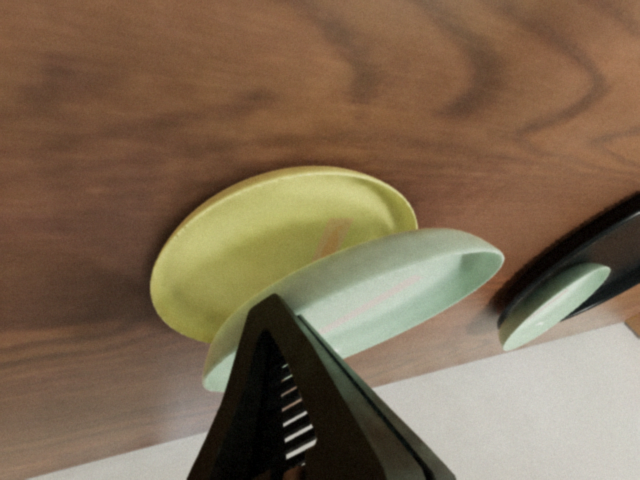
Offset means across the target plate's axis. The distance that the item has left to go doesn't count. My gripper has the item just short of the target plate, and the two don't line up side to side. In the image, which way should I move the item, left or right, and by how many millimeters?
Left, 25.7 mm

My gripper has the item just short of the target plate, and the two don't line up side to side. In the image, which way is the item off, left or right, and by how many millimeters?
Right, 25.7 mm

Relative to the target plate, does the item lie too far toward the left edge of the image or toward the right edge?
It lies too far toward the right edge.

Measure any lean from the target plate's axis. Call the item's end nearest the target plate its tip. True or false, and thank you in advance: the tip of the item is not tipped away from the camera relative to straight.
True

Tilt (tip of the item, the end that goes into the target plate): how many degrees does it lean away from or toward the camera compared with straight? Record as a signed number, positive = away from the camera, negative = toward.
-11°

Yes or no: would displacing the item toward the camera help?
No
